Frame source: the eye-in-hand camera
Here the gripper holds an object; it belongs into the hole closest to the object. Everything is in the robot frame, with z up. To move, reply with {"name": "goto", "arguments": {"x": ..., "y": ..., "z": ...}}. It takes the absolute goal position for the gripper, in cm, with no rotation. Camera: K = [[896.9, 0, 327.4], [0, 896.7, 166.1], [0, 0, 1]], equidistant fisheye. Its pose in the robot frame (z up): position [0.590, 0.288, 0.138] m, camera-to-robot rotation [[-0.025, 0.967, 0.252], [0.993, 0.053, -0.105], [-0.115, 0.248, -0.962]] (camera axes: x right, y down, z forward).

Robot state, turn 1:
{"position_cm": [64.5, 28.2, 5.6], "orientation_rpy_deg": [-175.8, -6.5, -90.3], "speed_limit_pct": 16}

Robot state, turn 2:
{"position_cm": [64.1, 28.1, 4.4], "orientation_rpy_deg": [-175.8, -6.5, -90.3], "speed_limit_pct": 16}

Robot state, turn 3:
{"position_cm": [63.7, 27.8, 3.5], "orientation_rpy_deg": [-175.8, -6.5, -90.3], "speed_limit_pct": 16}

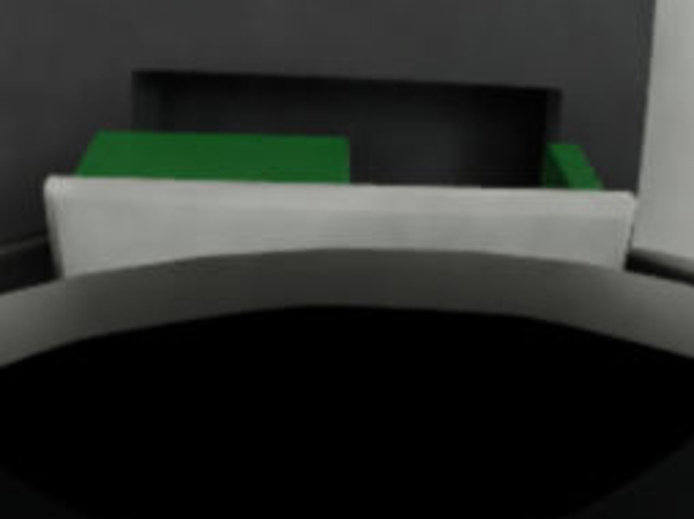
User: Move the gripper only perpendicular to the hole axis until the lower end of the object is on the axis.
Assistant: {"name": "goto", "arguments": {"x": 63.3, "y": 27.7, "z": 3.5}}
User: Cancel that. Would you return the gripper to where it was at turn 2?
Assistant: {"name": "goto", "arguments": {"x": 64.1, "y": 28.1, "z": 4.4}}
